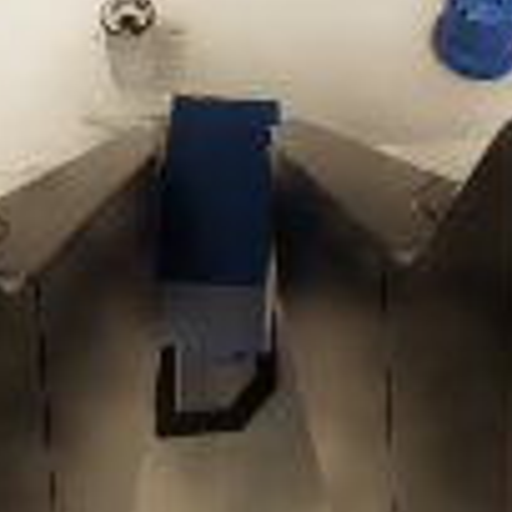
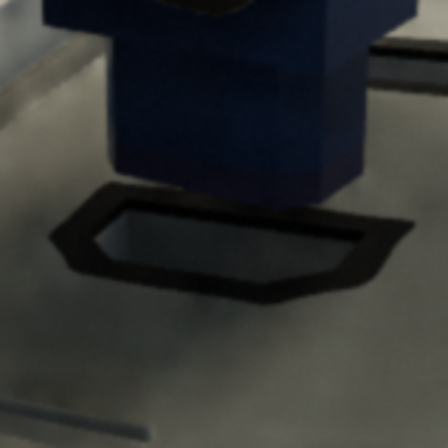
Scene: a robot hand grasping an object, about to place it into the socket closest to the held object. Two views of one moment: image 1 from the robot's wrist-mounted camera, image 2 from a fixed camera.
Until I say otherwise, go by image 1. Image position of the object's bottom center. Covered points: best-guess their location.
(226, 293)
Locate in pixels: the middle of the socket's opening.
(214, 328)
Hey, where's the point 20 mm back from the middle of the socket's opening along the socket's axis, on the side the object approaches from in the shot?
(206, 260)
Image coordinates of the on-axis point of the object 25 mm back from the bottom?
(217, 192)
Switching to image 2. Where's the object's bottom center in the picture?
(224, 170)
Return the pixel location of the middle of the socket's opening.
(214, 241)
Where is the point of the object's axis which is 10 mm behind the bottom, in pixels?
(225, 27)
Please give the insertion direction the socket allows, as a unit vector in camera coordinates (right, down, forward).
[0.12, 0.87, 0.48]
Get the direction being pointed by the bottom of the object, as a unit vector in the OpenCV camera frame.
[0.11, 0.87, 0.49]
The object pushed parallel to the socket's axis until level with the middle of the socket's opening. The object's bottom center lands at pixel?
(225, 256)
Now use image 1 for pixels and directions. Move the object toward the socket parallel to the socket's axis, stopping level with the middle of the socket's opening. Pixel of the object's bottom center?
(228, 314)
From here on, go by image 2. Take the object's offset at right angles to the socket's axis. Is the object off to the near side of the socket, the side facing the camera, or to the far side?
near
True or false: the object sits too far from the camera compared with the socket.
False
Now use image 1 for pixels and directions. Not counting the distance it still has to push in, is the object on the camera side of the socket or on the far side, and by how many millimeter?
On the far side, 2 mm.
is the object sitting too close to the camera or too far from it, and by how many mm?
too far from the camera, 2 mm
